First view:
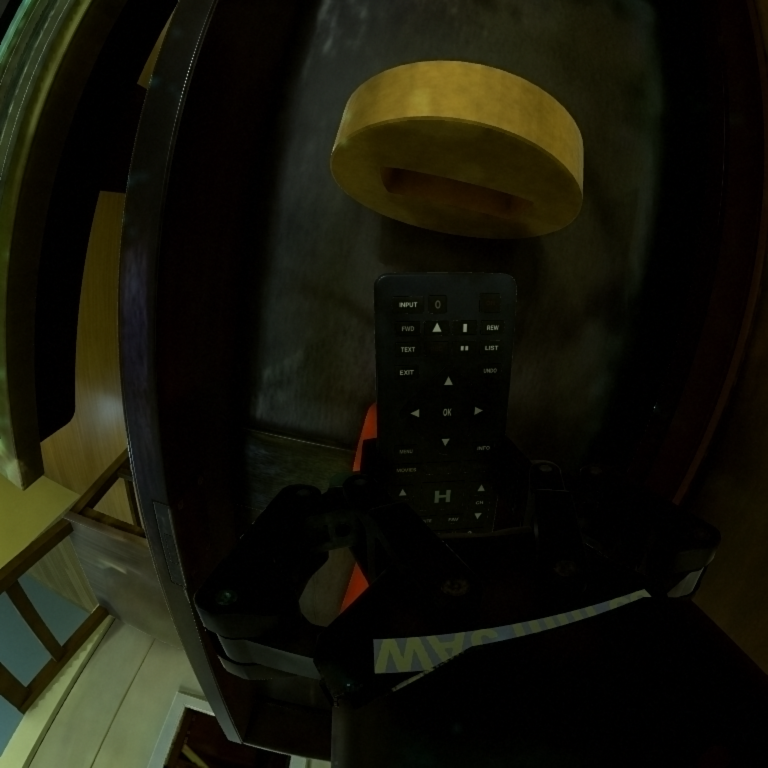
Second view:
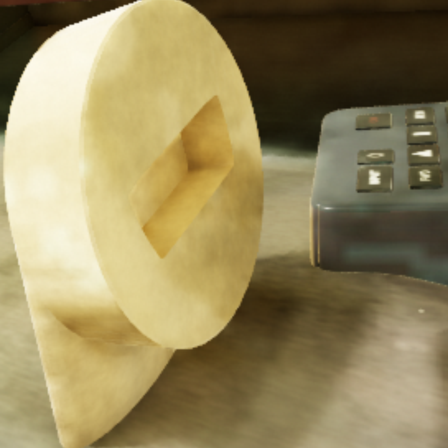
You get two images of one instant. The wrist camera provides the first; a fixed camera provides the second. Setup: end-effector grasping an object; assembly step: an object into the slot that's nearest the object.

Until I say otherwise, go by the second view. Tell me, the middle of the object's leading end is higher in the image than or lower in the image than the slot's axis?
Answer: lower
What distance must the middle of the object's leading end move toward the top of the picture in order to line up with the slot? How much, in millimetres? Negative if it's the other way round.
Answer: 7.0
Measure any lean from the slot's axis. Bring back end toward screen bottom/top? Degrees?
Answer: Toward screen top, 4.9°
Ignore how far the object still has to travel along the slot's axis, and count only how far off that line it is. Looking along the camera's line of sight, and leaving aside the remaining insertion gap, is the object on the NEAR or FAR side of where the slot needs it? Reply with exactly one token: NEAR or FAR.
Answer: FAR
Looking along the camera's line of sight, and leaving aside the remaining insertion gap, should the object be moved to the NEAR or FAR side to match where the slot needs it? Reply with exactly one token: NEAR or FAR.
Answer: NEAR
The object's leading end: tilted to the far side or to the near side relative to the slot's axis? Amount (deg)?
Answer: 15.8° to the near side
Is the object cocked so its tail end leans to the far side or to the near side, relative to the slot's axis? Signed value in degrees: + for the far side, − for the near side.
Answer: 15.8
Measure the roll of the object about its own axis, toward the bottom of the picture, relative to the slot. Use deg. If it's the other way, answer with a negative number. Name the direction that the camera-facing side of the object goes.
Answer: -2.0
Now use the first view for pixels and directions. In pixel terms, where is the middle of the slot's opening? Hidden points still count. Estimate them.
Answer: (454, 193)
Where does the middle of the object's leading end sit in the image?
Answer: (443, 271)
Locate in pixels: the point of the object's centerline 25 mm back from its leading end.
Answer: (443, 337)
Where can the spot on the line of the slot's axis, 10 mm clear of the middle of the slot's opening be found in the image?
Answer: (450, 217)
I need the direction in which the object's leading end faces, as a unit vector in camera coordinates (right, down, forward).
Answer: [-0.02, -0.96, -0.28]
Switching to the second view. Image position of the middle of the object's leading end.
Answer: (315, 188)
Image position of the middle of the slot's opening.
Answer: (188, 174)
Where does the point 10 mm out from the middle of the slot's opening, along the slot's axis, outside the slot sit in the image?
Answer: (225, 169)
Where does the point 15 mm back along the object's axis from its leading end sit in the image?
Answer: (391, 185)
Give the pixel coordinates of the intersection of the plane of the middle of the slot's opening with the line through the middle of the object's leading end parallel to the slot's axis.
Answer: (201, 199)
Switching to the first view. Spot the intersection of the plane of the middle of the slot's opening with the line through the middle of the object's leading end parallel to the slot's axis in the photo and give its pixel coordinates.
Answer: (455, 203)
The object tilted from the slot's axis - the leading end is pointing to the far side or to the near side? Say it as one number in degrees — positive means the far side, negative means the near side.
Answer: -13.1
